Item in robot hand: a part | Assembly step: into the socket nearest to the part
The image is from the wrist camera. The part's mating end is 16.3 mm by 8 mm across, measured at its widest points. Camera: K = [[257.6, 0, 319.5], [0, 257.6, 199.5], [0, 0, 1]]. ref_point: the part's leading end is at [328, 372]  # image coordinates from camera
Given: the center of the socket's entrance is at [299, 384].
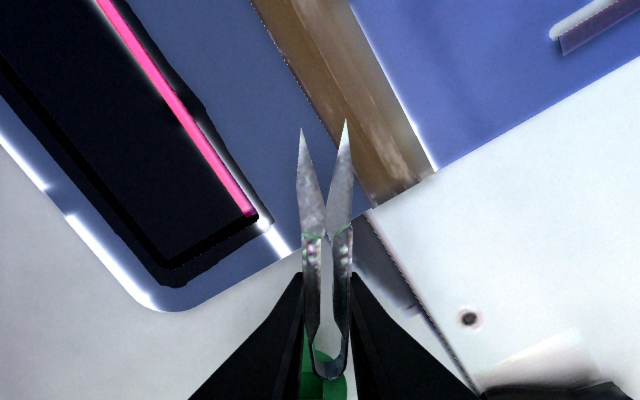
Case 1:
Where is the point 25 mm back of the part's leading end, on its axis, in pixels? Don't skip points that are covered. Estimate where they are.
[328, 329]
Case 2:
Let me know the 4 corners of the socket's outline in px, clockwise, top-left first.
[277, 371], [322, 371], [323, 399], [272, 399]
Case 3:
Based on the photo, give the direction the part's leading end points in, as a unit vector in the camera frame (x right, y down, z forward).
[0.02, 0.95, 0.31]
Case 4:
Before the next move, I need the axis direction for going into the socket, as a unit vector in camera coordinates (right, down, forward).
[0.00, 0.97, 0.23]
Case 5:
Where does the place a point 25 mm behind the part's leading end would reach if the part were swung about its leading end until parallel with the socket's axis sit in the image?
[329, 325]
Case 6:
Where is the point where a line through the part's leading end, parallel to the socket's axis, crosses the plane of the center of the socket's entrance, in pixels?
[328, 385]
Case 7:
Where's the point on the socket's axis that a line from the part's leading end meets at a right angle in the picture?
[298, 371]
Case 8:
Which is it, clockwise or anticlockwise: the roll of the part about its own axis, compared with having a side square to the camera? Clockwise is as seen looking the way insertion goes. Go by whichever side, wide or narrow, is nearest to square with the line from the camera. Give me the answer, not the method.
anticlockwise
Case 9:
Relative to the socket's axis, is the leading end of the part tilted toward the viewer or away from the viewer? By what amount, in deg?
5 deg away
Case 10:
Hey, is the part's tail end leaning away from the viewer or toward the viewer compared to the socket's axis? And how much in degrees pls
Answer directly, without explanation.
5 deg toward
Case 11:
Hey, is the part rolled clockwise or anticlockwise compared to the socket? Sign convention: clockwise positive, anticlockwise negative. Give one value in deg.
-6
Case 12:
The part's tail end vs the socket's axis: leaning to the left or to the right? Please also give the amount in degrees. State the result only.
1 deg left
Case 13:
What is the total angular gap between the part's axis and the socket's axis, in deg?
5
